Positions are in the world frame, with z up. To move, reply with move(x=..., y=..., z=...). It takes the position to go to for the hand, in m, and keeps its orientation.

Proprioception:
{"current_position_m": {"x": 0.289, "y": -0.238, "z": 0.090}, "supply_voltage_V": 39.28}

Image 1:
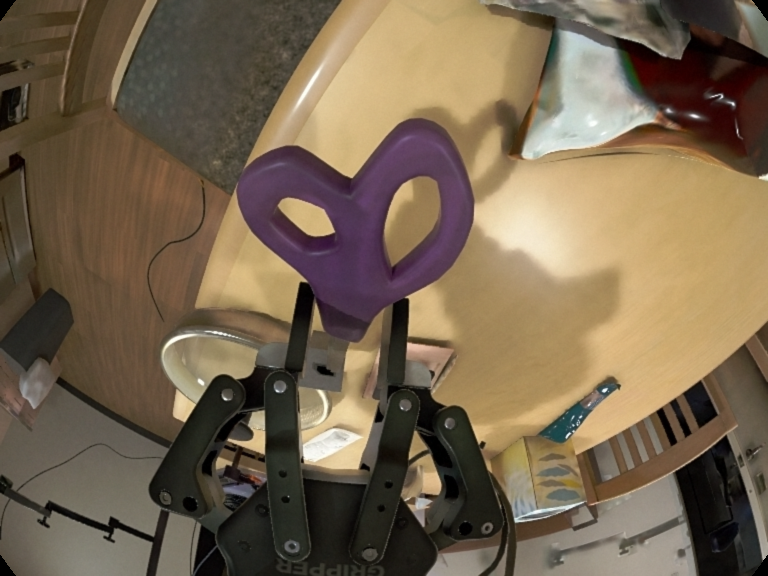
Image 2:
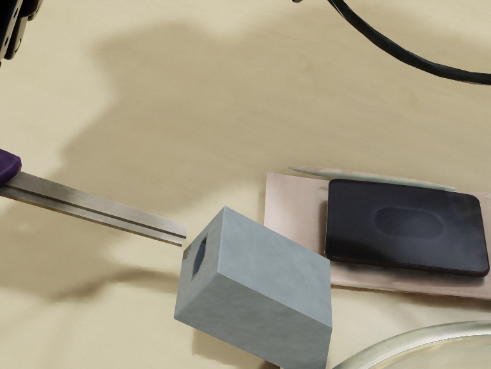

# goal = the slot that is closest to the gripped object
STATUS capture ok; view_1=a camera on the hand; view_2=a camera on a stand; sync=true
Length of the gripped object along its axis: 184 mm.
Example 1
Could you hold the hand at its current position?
move(x=0.289, y=-0.238, z=0.090)
